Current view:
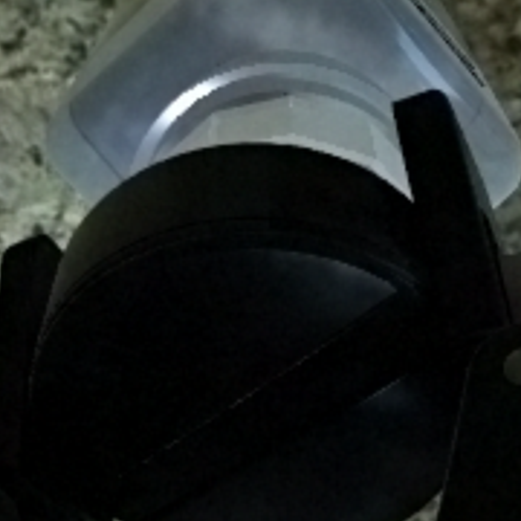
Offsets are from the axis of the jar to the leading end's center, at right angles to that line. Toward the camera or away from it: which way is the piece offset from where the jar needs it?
Toward
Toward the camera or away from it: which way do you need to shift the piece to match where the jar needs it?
Away
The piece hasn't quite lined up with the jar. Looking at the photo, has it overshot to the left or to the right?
It has overshot to the left.
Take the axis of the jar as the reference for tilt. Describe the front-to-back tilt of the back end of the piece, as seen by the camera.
Leaning away from the camera
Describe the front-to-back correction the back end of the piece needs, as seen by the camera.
Leaning toward the camera
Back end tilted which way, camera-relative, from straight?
Away from the camera.
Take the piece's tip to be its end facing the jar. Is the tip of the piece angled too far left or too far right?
Too far left
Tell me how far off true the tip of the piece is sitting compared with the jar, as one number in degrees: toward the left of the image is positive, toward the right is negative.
1.6°
